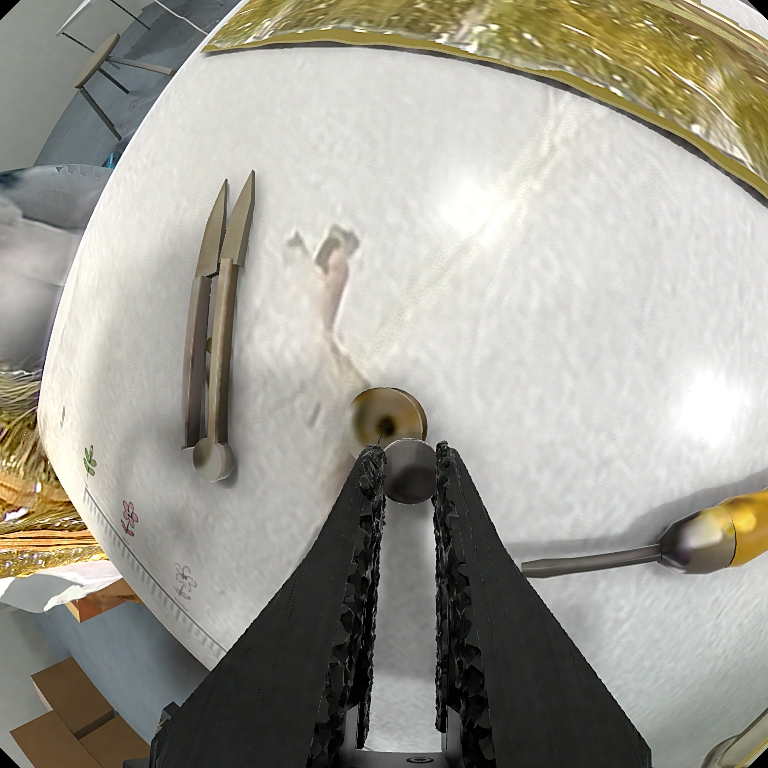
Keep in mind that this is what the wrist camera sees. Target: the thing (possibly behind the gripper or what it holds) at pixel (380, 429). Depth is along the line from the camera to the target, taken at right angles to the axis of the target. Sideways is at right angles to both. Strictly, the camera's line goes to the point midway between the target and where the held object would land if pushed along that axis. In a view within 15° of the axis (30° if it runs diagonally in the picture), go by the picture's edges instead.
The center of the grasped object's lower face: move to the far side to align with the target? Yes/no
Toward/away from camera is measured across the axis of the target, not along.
yes
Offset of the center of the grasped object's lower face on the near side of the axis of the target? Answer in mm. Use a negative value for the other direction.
3.1
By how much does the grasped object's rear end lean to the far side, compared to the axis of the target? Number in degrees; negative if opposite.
-12
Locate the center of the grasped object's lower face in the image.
[409, 469]
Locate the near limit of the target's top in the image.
[416, 407]
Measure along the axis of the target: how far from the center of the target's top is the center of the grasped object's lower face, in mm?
5.5 mm
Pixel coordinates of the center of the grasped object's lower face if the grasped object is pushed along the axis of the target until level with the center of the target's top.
[414, 465]
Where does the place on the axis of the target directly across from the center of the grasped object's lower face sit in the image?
[374, 431]
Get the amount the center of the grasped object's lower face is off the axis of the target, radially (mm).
13.7 mm
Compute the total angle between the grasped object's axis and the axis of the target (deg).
14 degrees
